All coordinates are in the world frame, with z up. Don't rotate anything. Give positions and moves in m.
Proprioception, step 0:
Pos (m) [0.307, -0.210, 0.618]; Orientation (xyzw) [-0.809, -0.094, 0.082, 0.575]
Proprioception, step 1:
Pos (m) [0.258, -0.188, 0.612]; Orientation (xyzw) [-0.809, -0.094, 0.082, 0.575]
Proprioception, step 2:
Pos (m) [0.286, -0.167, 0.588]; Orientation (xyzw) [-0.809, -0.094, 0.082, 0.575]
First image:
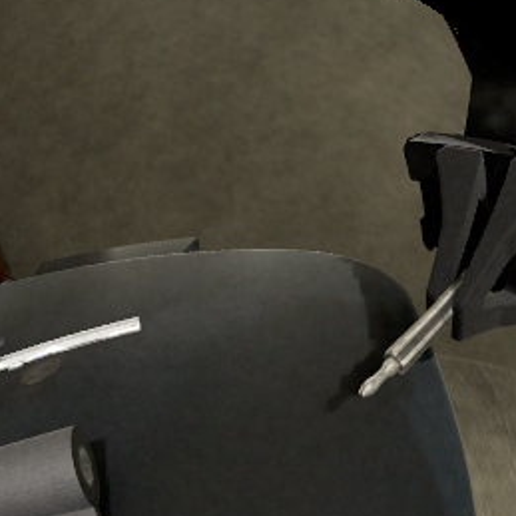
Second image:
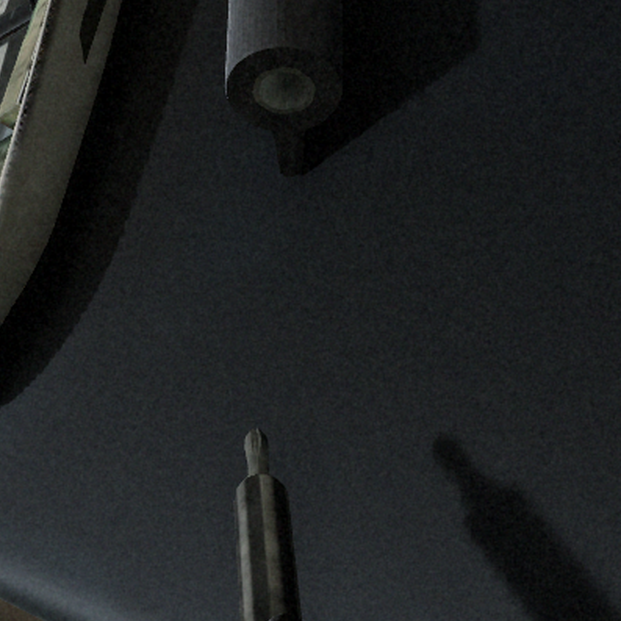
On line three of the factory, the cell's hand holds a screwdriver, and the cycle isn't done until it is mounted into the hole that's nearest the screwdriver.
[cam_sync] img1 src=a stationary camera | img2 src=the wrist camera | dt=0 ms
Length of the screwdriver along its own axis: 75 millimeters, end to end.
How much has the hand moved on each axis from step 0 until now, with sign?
[-0.021, 0.043, -0.030]
